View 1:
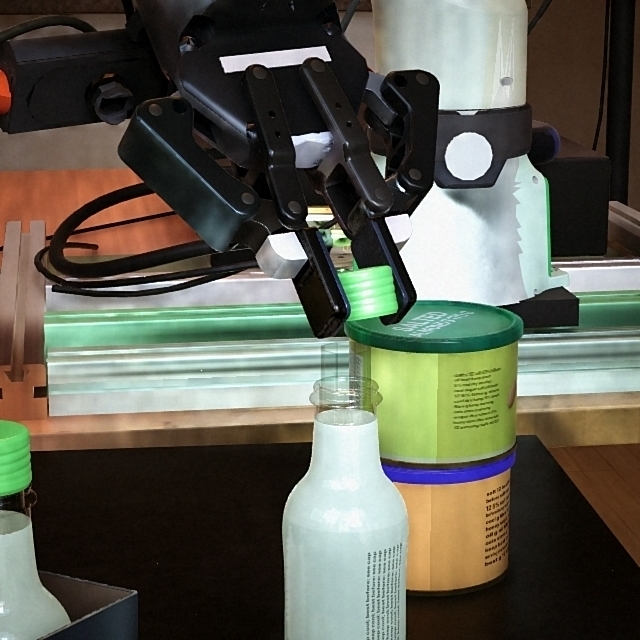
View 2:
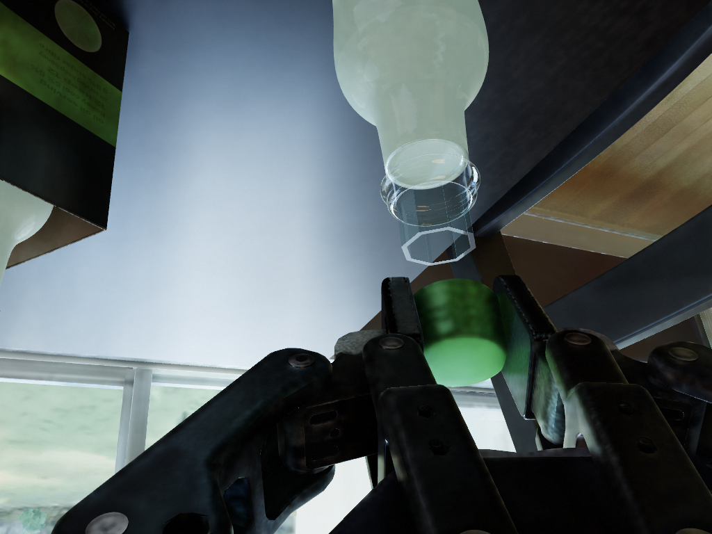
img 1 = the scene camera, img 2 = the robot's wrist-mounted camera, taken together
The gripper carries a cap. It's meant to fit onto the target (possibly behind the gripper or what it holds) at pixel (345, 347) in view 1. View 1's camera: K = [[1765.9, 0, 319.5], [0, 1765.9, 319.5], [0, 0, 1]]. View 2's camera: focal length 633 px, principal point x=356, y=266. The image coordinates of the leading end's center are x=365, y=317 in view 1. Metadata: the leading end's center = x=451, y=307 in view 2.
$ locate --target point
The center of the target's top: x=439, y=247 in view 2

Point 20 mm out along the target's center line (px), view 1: x=346, y=296
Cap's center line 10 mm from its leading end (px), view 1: x=360, y=290
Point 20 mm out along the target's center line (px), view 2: x=449, y=315
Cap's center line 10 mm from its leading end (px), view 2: x=456, y=338
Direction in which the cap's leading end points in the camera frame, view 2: [-0.02, -0.74, 0.67]
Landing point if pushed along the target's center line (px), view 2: x=444, y=263
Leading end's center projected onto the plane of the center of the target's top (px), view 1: x=364, y=352
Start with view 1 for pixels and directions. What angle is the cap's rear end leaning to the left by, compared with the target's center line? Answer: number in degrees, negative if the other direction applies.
9
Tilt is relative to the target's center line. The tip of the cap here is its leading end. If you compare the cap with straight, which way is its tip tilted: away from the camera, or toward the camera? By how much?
Toward the camera, 10 degrees
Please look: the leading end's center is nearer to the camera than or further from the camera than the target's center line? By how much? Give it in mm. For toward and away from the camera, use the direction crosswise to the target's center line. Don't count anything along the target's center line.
Nearer, 7 mm
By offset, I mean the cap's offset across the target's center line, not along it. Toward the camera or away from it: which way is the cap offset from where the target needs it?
Toward
